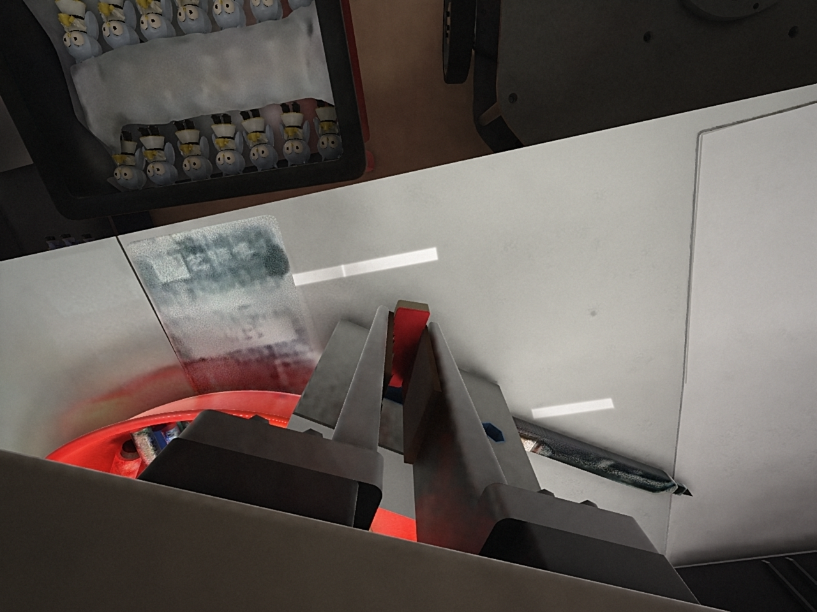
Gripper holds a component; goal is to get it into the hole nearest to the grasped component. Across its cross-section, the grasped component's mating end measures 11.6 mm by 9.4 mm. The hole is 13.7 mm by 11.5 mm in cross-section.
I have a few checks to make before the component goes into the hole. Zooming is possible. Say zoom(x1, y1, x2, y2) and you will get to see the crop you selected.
zoom(320, 270, 510, 460)
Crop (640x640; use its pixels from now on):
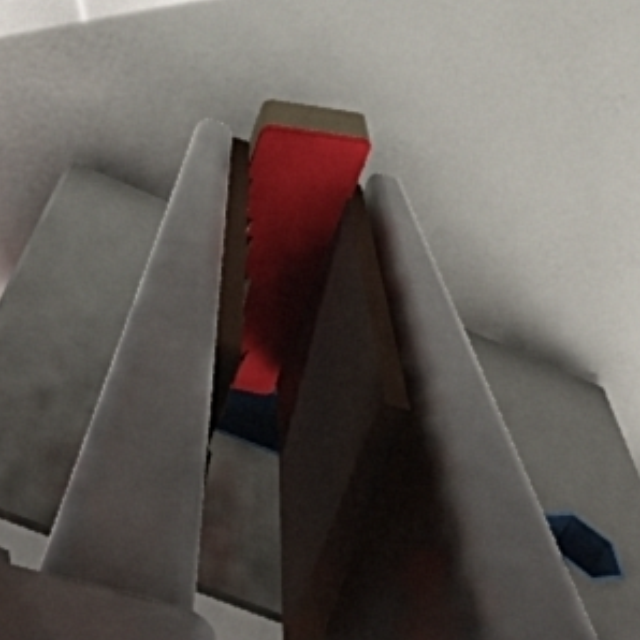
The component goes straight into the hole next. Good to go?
Not yet. Swing the component's rear end 7° right, pivoting on its leading end. Shift the component 4.7 mm right and 2.7 mm away from the camera. Then guide it straight in.
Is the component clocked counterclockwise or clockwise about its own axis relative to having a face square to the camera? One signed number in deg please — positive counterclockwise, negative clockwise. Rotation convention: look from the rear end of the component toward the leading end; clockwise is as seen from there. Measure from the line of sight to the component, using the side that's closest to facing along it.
+8
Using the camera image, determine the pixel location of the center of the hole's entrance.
[246, 410]
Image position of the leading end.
[224, 368]
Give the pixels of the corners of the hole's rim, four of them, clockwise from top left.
[200, 363], [297, 402], [296, 459], [191, 418]
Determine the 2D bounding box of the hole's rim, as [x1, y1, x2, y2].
[191, 363, 297, 459]
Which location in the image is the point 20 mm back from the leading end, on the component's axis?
[276, 223]
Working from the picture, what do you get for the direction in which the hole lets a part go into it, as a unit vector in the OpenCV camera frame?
[-0.43, 0.84, 0.33]
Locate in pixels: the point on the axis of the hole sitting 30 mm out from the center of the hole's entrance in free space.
[354, 211]
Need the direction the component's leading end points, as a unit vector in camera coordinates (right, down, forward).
[-0.31, 0.89, 0.32]
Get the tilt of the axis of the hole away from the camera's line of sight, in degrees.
57
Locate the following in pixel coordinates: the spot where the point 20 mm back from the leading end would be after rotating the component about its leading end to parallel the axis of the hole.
[296, 232]
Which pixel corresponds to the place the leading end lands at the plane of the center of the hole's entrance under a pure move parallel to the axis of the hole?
[206, 402]
